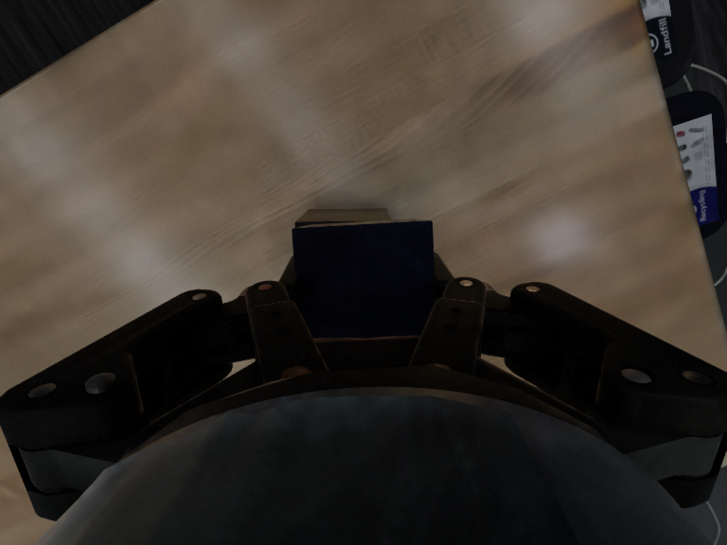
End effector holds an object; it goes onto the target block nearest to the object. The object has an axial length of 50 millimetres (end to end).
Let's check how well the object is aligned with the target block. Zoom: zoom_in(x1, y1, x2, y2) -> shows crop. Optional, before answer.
zoom_in(230, 70, 500, 340)
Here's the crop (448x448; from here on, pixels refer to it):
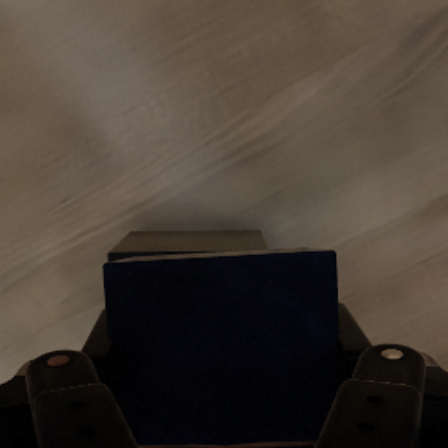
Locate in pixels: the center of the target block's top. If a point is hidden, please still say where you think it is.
(190, 330)
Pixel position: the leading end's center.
(224, 337)
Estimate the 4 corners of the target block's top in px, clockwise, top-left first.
(105, 252), (270, 250), (269, 403), (115, 404)
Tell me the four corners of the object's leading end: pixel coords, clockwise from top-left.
(132, 256), (306, 246), (312, 415), (145, 424)
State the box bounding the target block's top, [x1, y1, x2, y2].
[105, 250, 270, 404]
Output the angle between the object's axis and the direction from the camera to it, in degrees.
9 degrees
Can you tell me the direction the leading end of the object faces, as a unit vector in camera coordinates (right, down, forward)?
[0.00, -0.15, 0.99]
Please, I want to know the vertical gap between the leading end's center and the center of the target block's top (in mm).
81.1 mm
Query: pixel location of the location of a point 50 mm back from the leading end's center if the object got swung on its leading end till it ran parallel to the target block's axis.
(223, 402)
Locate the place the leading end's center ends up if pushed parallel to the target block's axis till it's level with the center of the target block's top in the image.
(225, 281)
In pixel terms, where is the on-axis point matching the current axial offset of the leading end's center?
(175, 403)
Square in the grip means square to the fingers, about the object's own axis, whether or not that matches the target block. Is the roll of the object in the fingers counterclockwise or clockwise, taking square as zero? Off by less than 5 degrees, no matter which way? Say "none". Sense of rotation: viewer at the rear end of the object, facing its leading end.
none
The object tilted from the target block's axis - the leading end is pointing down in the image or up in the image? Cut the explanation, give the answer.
Down
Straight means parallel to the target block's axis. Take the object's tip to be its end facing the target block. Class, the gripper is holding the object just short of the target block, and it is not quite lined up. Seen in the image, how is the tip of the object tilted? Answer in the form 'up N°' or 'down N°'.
down 8°
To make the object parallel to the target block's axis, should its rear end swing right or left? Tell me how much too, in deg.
0 degrees
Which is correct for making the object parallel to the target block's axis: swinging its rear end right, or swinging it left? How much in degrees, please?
0 degrees
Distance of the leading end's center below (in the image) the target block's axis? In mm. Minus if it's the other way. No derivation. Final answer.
-20.5
